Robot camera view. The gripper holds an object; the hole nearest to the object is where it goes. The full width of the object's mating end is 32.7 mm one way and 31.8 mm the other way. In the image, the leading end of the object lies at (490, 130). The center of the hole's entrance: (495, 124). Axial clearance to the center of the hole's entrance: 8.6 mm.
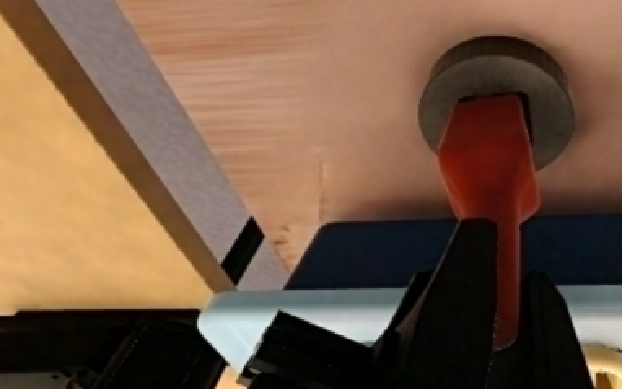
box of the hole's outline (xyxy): [454, 90, 534, 153]
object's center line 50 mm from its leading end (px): (490, 197)
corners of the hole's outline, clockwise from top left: (454, 96), (527, 90), (534, 149), (467, 153)
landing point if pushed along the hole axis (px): (491, 118)
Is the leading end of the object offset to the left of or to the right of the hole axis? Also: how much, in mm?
left, 2.4 mm
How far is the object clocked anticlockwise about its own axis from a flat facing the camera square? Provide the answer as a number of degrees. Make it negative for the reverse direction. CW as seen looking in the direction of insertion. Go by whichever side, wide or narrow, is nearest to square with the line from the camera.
10
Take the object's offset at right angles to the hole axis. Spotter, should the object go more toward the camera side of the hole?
No
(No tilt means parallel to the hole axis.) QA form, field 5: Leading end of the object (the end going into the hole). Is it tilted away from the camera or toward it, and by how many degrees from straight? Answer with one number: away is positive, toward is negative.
9°
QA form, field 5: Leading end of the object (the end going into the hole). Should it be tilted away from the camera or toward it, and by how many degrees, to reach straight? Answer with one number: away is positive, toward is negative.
-9°
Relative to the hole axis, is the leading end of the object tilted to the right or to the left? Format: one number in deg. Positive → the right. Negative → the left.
-3
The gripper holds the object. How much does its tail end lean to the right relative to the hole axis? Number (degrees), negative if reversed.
3
